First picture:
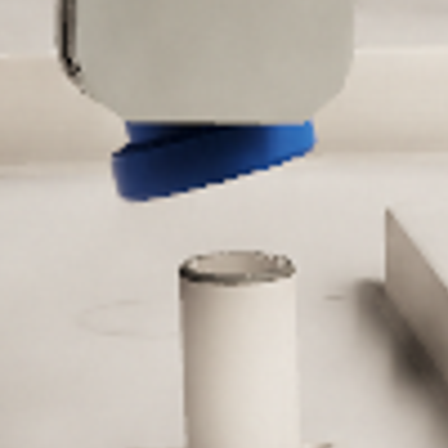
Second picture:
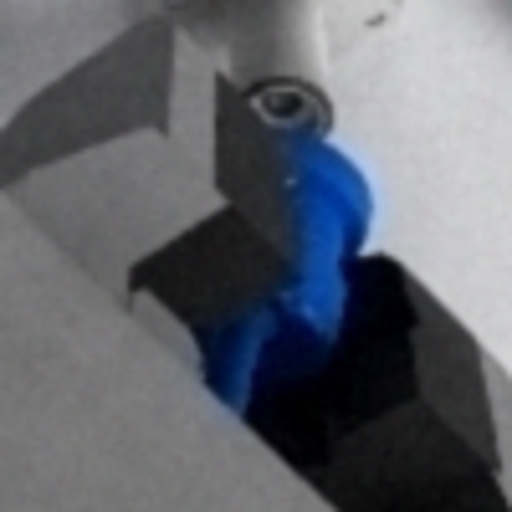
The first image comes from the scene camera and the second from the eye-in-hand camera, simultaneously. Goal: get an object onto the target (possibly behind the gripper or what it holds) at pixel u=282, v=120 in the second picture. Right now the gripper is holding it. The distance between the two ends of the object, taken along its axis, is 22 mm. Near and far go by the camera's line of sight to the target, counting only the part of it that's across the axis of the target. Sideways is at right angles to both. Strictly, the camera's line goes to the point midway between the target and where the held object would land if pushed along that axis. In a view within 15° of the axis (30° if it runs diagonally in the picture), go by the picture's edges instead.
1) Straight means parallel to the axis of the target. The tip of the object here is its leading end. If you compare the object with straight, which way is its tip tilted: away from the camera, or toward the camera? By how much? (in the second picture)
Toward the camera, 2 degrees
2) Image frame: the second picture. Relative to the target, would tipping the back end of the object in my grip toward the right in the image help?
Yes
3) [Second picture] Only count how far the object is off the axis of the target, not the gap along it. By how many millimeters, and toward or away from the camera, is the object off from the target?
1.5 mm away from the camera.
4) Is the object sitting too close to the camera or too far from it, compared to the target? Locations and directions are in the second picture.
Too far
